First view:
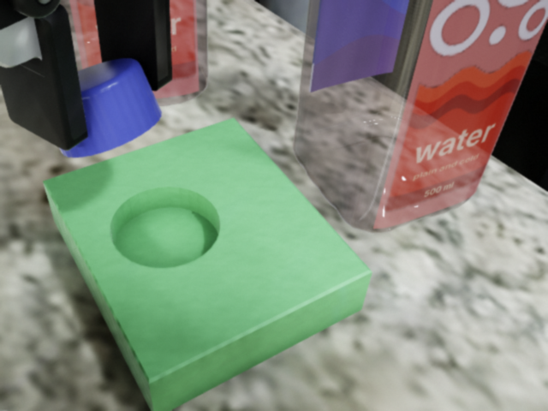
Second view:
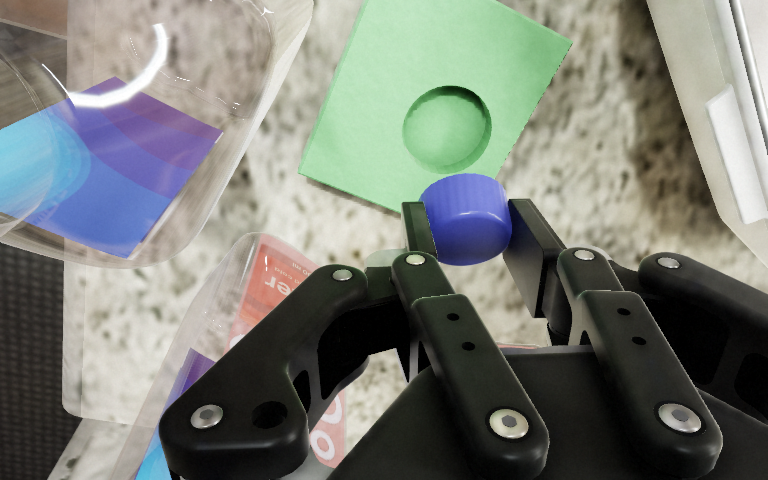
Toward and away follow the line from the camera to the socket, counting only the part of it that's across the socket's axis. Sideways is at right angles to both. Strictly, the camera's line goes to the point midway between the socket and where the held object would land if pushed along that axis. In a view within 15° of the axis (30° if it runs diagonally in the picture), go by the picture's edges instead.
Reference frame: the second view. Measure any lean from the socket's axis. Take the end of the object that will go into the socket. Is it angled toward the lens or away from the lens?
Toward the lens
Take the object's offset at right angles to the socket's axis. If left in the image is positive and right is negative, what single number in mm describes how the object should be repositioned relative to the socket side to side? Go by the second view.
-7.7 mm
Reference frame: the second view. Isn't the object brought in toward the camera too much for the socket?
No
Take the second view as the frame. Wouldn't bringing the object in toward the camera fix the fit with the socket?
Yes
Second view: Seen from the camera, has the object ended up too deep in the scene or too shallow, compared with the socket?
Too deep
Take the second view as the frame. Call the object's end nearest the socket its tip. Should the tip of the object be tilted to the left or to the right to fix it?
The tip should be tilted to the left.
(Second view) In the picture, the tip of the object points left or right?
right
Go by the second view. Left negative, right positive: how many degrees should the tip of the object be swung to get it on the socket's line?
-14°
